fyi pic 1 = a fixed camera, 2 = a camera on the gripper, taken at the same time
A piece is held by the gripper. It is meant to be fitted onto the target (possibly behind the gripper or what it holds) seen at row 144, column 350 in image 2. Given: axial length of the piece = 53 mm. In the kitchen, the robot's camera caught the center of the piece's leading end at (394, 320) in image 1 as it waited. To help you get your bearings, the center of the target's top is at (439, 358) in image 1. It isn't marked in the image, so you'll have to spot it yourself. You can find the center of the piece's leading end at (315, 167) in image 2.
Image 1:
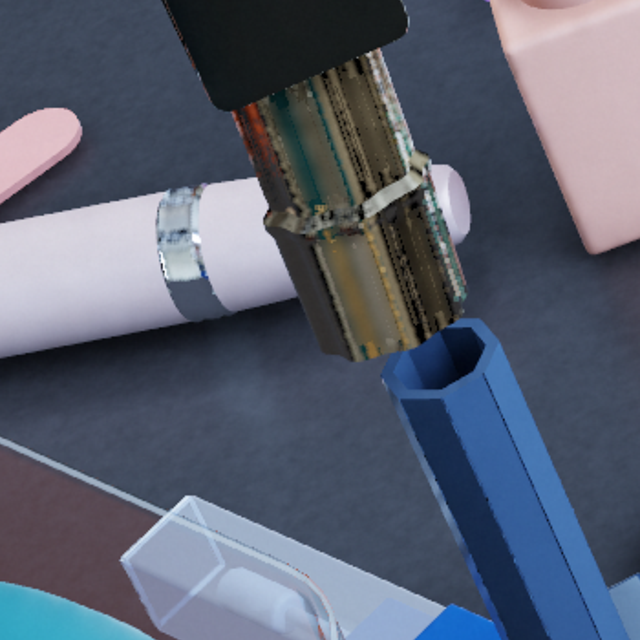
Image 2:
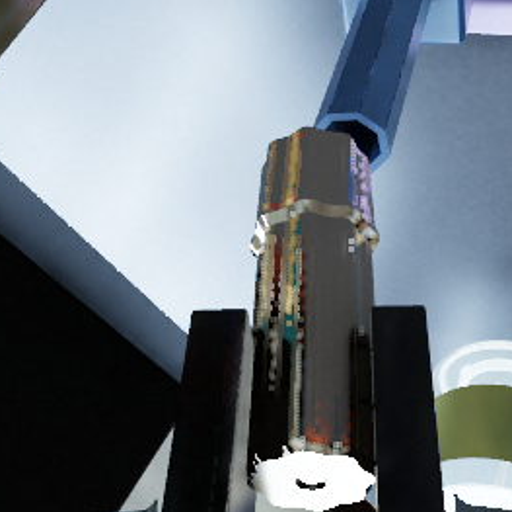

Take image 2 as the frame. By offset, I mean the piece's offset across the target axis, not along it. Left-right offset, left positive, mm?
4.1 mm

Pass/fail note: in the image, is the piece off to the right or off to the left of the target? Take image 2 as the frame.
Off to the left

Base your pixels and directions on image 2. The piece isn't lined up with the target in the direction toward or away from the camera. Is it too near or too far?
Too near
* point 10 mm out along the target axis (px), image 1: (408, 290)
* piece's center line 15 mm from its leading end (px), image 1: (349, 197)
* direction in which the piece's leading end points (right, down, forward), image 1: [0.30, 0.85, 0.42]
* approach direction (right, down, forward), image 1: [0.31, 0.73, 0.61]
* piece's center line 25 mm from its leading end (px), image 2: (313, 293)
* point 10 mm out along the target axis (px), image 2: (337, 184)
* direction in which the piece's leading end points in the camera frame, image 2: [0.01, -0.76, 0.65]
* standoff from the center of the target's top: 9.7 mm
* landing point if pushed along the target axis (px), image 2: (328, 129)
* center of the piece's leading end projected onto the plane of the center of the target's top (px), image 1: (424, 387)
